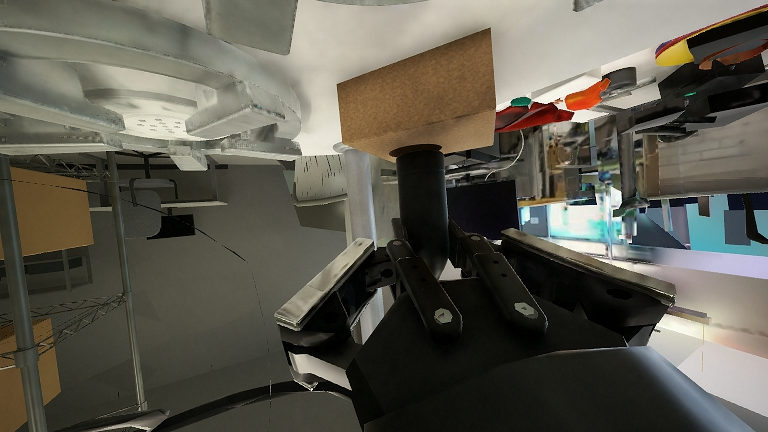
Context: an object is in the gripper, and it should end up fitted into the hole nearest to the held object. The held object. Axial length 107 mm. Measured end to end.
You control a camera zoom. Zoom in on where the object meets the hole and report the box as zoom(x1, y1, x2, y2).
zoom(330, 110, 530, 310)
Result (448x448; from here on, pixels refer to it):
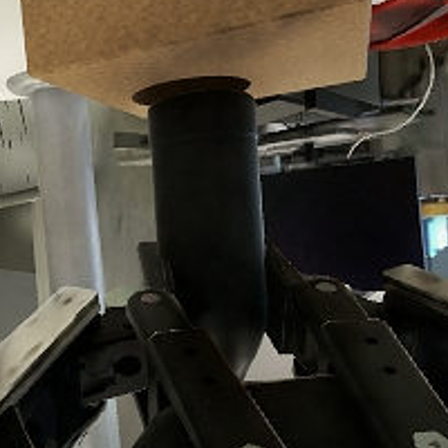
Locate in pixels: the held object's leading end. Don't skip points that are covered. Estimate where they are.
x=200, y=101
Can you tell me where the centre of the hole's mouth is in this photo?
x=190, y=92
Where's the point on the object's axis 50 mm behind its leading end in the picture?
x=211, y=269
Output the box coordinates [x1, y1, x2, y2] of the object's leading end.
[147, 87, 254, 113]
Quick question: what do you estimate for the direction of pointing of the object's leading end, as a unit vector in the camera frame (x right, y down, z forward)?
[-0.07, -1.00, -0.02]
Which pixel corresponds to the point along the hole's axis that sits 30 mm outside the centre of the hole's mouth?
x=199, y=195
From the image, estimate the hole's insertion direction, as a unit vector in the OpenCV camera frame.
[-0.09, -0.99, -0.04]
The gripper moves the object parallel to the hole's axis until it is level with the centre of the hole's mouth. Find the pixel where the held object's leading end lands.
x=199, y=94
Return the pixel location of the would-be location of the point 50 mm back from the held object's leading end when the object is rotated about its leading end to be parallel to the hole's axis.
x=214, y=268
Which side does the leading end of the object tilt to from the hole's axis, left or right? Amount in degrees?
Right, 1 deg
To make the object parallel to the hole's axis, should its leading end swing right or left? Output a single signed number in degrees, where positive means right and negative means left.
-1
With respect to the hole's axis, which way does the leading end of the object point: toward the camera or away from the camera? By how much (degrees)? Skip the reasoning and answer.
Away, 1 deg
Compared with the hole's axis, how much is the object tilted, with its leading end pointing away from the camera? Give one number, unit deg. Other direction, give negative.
1
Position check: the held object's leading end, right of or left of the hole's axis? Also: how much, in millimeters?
Right, 2.6 mm
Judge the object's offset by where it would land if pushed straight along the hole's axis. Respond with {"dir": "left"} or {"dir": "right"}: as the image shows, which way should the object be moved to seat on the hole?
{"dir": "left"}
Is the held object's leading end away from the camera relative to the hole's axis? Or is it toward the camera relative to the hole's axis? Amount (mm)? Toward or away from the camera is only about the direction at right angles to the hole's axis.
Can't tell exactly from this view: somewhere between 6.0 mm toward and 7.0 mm away. I'd look again from closer, or from another side.
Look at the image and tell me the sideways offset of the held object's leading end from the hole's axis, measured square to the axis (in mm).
4.6 mm
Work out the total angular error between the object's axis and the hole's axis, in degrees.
2 deg
